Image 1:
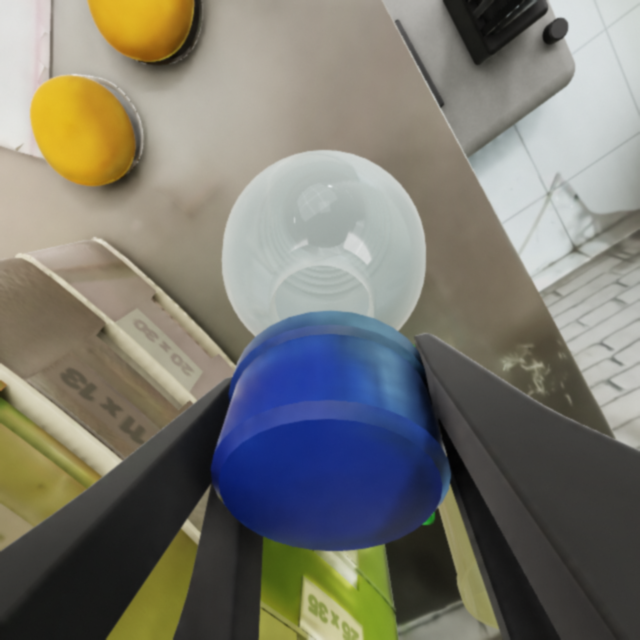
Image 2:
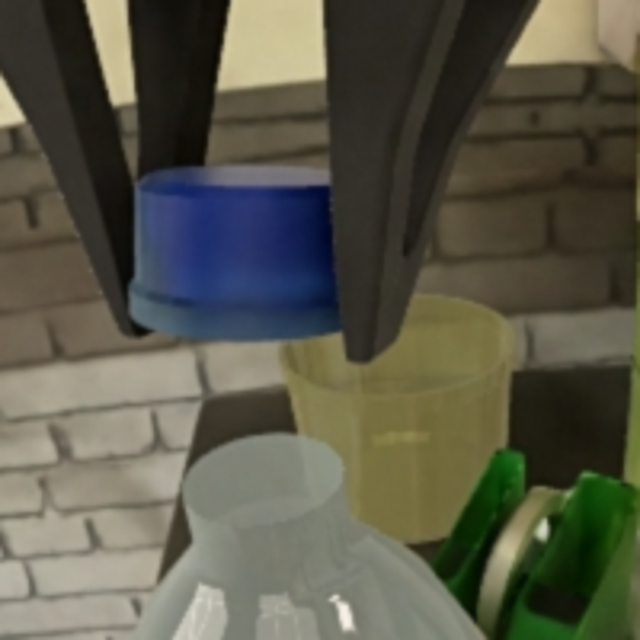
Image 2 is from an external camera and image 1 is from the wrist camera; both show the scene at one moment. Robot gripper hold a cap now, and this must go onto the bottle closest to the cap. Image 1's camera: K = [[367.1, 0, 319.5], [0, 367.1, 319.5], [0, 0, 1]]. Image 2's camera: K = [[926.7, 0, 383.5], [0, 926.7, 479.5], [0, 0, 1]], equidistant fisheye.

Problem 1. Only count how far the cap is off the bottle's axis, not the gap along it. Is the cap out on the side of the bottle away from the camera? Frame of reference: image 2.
Yes

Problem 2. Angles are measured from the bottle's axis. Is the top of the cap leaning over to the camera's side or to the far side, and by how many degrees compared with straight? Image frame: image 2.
To the far side, 8 degrees.

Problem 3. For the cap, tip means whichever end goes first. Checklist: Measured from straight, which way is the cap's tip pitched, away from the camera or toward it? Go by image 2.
The tip is pitched 8° toward the camera.

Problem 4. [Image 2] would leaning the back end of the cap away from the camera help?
no

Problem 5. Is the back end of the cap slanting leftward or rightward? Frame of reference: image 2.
It slants rightward.

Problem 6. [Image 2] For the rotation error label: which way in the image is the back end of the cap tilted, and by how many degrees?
Right, 9°

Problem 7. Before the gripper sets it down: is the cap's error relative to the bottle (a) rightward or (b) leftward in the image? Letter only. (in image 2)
a

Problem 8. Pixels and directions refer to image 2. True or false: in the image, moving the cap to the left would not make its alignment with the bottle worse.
True

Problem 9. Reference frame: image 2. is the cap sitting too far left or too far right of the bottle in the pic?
too far right
